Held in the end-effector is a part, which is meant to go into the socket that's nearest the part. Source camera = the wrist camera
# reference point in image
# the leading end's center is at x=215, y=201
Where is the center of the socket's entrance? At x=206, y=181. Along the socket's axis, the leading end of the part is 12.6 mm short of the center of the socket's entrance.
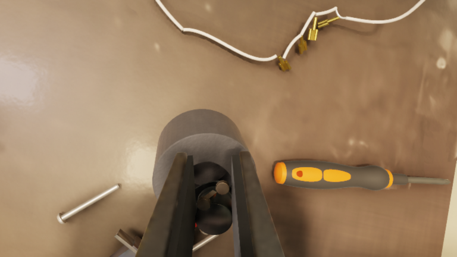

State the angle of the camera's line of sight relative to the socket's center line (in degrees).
34
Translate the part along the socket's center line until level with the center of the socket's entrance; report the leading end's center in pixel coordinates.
x=212, y=185
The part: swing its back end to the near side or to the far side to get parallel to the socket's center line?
far side
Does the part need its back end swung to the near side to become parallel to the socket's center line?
no
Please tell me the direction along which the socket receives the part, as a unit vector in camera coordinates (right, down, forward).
[-0.16, -0.39, 0.91]
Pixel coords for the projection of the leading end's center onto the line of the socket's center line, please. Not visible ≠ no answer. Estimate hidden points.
x=208, y=197
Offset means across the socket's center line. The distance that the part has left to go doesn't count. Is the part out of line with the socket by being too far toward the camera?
No
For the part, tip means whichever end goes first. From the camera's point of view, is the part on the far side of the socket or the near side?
The far side
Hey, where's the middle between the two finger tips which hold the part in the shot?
x=214, y=184
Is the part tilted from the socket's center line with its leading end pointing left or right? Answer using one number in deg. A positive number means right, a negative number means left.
8
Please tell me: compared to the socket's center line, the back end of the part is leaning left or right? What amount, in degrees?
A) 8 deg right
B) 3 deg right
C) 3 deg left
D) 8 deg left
D
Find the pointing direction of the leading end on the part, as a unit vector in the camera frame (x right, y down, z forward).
[0.00, -0.29, 0.96]
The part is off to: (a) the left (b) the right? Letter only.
b
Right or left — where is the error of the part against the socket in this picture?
Right
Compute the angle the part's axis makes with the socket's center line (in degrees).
11
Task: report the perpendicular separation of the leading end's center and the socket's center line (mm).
4.2
